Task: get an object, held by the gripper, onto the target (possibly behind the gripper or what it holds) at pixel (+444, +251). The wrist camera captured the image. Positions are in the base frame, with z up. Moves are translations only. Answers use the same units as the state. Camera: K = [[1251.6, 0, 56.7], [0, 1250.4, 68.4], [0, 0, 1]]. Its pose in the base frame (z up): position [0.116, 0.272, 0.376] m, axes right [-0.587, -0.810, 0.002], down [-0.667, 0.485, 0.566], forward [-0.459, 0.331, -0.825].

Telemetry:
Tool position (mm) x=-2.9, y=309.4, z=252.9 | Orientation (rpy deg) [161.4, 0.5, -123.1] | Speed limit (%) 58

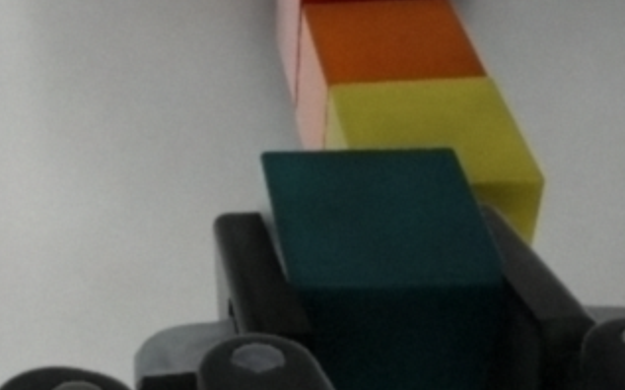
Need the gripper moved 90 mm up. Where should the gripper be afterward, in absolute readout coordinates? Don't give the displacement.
x=-2.9, y=309.4, z=342.9
